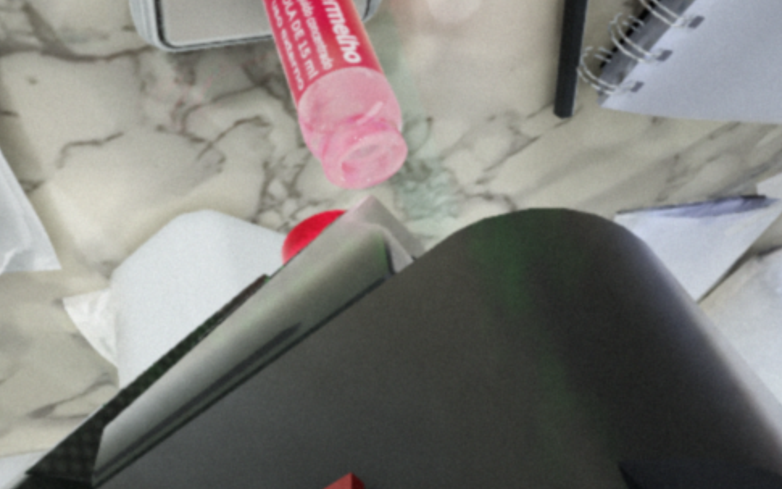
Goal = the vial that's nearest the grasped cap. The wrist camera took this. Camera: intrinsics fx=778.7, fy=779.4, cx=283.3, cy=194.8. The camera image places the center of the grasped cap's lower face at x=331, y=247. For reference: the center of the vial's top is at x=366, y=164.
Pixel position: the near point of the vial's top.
x=359, y=138
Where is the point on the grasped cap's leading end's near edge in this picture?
x=317, y=212
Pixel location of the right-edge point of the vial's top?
x=408, y=149
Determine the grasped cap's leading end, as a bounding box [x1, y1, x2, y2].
[281, 208, 380, 284]
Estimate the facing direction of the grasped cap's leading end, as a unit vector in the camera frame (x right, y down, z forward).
[-0.15, -0.62, 0.77]
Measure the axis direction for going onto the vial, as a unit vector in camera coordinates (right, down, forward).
[-0.22, -0.78, 0.58]
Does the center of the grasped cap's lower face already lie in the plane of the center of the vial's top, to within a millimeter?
no
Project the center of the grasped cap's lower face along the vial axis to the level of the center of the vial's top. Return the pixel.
x=302, y=155
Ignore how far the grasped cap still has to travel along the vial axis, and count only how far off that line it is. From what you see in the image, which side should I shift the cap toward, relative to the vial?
The right
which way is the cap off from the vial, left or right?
left
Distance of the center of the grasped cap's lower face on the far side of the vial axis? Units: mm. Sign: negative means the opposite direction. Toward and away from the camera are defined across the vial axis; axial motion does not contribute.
-9
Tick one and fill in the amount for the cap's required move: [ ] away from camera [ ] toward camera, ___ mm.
Away from camera, 9 mm
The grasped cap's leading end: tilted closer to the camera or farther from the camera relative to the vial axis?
farther
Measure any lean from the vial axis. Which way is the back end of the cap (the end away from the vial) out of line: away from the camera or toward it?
Toward it
